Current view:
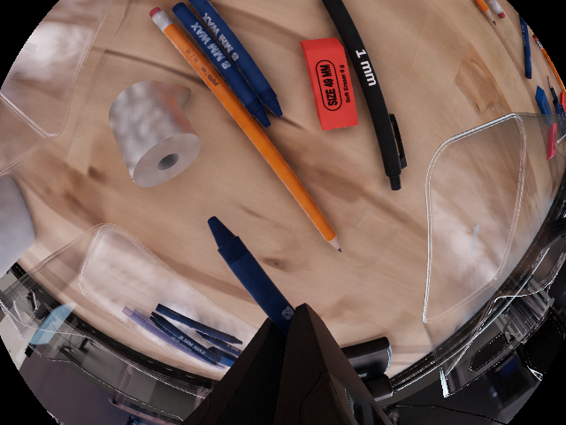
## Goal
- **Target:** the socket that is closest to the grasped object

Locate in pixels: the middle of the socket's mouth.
(168, 162)

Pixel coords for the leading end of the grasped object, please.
(210, 218)

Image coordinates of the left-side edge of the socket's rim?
(158, 169)

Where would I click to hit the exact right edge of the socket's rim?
(178, 155)

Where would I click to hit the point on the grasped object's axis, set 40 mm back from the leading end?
(285, 317)

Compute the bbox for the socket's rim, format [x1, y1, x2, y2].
[157, 153, 178, 170]

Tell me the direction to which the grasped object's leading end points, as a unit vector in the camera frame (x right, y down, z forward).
[-0.58, -0.82, -0.02]

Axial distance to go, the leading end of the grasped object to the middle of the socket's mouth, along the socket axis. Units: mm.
27 mm

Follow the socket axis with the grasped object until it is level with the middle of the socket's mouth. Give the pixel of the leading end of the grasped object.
(170, 153)

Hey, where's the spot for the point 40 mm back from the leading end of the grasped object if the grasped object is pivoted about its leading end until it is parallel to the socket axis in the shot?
(286, 317)

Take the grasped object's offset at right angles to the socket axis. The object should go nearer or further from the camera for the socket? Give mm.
Further, 4 mm.

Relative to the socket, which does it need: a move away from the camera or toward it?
away

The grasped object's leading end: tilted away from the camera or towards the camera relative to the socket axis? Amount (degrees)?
Towards, 1°
